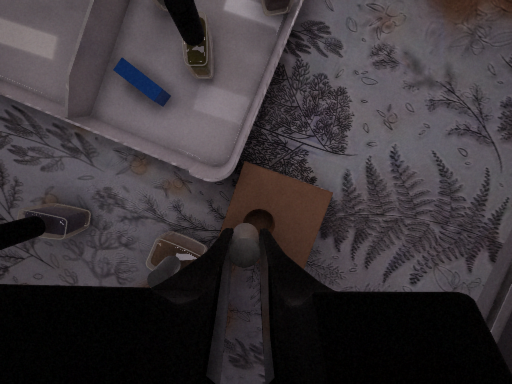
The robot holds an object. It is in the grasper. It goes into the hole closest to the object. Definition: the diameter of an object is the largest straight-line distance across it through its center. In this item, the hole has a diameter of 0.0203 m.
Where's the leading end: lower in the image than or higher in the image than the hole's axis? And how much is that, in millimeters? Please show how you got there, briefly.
Leading end at [245, 235], hole at [258, 224]
Gap along the axis ≈ 20.0 mm
Pushed straight in, it lands at [245, 226]
Its miss has a component of 1.9 px toward the bottom of the picture
Scale that way ≈ 1.54 px/mm
Offset = 1.9 / 1.54 = 1.2 mm
Final answer: 1.2 mm lower

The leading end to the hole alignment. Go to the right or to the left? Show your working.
Leading end at [245, 235], hole at [258, 224]
Gap along the axis ≈ 20.0 mm
Pushed straight in, it lands at [245, 226]
Its miss has a component of 13.4 px to the left
Scale that way ≈ 1.58 px/mm
Offset = 13.4 / 1.58 = 8.5 mm
Final answer: Right

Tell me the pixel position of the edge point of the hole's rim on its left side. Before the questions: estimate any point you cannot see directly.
[242, 225]

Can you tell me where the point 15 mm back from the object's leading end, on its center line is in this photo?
[244, 243]

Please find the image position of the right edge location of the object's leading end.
[258, 235]

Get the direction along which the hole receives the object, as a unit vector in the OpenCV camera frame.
[-0.03, -0.12, 0.99]

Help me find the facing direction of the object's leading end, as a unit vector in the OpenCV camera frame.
[-0.02, -0.12, 0.99]

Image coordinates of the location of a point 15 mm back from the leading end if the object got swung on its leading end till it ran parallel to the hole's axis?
[245, 243]
